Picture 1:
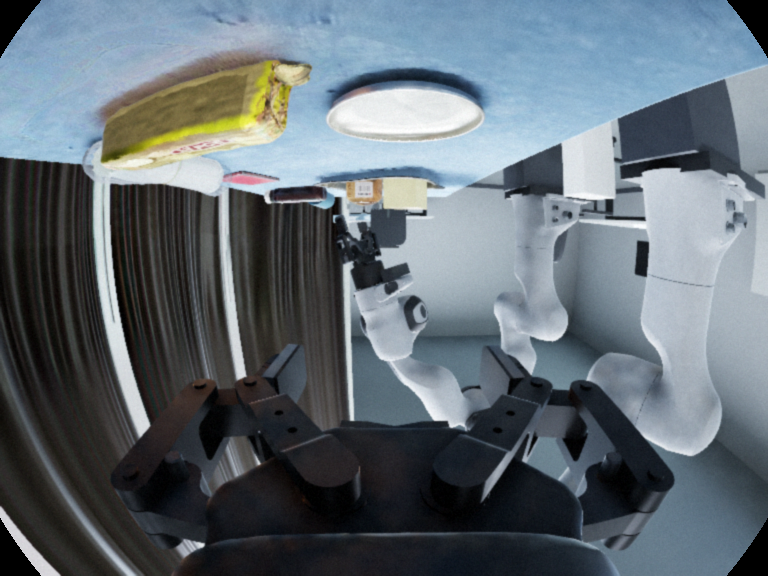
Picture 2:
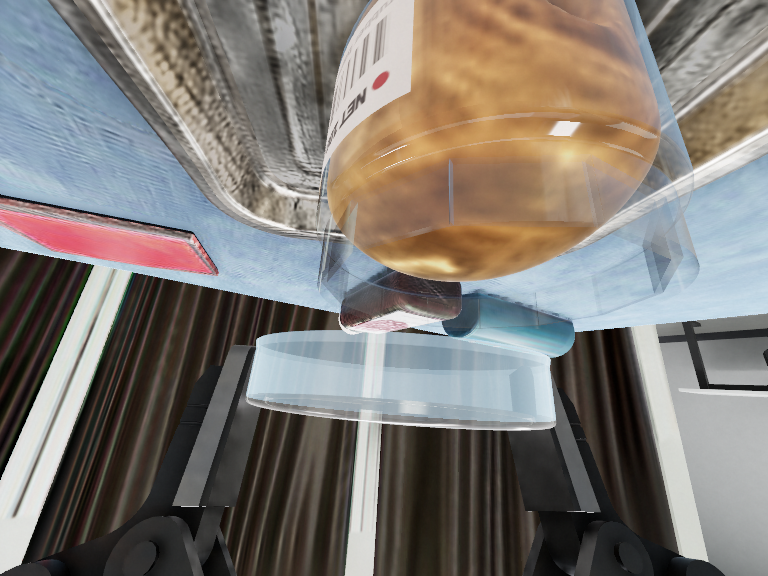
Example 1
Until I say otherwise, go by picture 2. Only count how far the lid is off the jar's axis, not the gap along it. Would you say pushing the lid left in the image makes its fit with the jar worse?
Yes
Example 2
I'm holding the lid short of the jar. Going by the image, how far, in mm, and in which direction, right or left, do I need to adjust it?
20.5 mm, right
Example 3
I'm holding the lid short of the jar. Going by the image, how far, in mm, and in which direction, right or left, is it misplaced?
20.5 mm, left
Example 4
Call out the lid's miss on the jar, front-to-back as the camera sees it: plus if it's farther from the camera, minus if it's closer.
+18.8 mm
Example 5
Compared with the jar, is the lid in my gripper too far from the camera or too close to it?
It's too far from the camera.
